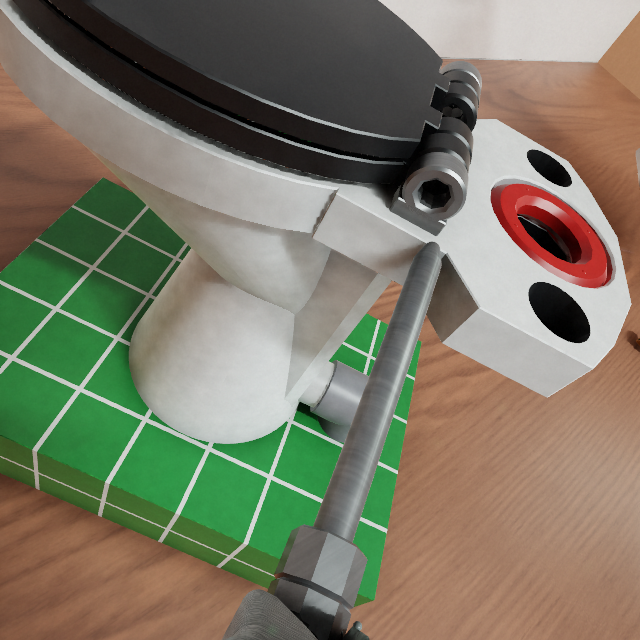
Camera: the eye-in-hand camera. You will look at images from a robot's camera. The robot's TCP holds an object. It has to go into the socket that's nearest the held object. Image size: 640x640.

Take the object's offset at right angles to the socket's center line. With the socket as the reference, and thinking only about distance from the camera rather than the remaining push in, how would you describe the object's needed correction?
Closer to the camera

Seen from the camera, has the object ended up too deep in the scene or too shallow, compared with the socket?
Too deep

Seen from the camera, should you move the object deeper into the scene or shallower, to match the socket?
Shallower

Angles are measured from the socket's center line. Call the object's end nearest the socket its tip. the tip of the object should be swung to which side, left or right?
left

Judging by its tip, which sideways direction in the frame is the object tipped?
Right

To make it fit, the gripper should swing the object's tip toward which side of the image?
Left

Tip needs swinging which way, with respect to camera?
Away from the camera.

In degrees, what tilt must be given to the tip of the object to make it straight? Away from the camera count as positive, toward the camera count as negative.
+4°

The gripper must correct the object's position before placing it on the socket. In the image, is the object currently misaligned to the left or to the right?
To the right

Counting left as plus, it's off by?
-2 mm
